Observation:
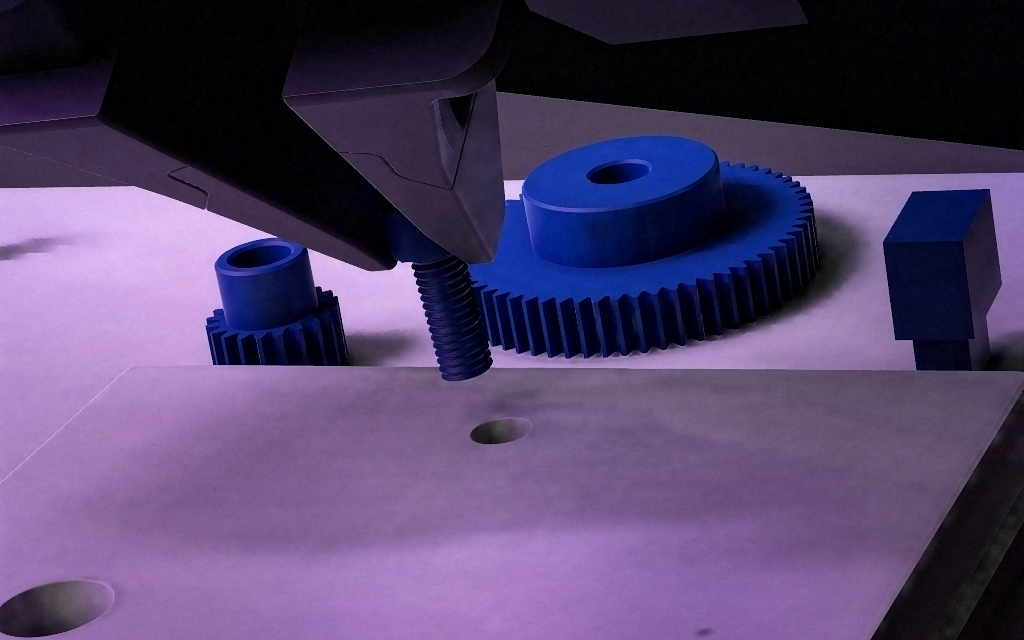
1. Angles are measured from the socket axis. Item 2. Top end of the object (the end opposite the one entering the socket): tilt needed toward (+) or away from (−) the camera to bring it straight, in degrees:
1.8°

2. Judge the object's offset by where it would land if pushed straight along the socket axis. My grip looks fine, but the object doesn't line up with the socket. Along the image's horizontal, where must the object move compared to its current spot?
To the right of it.

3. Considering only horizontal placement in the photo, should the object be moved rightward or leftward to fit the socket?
It should be moved rightward.

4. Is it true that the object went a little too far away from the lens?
Yes

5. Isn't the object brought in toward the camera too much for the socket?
No

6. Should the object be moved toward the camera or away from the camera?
toward the camera

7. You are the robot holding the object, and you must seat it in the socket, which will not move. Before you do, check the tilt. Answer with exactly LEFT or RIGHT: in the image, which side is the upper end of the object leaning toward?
LEFT

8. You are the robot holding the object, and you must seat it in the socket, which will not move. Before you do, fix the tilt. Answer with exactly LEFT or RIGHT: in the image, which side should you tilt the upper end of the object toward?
RIGHT

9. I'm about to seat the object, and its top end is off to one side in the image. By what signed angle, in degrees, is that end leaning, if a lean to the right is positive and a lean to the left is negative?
-4.0°
